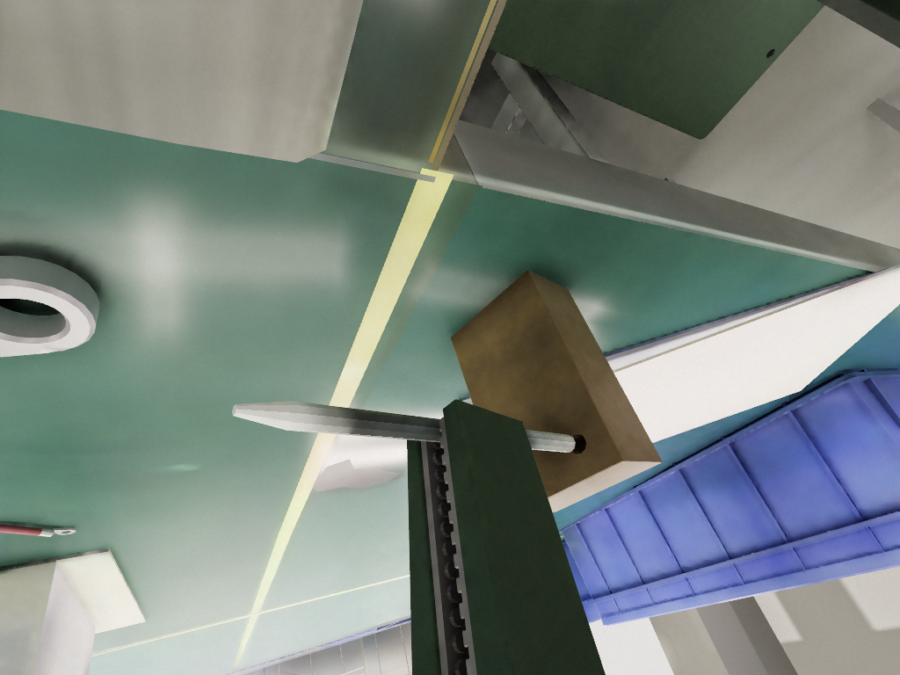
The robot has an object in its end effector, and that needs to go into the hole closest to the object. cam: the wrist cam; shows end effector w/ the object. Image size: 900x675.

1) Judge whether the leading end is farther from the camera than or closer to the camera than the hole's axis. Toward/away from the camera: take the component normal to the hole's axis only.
farther
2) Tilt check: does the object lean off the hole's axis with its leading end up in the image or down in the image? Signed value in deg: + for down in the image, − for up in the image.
1
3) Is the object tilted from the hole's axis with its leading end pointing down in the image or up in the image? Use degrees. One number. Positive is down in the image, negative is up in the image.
1
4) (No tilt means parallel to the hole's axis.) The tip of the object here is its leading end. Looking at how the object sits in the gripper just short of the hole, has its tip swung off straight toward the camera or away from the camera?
Its tip has swung 2° toward the camera.
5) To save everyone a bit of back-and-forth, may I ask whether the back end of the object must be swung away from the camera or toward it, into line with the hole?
Toward
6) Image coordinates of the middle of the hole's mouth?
[576, 443]
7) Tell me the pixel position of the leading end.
[569, 443]
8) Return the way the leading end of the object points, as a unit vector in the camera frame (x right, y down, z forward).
[0.74, 0.21, 0.64]
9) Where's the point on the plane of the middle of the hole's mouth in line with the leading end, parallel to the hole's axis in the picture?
[570, 443]
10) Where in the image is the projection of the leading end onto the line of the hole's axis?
[575, 443]
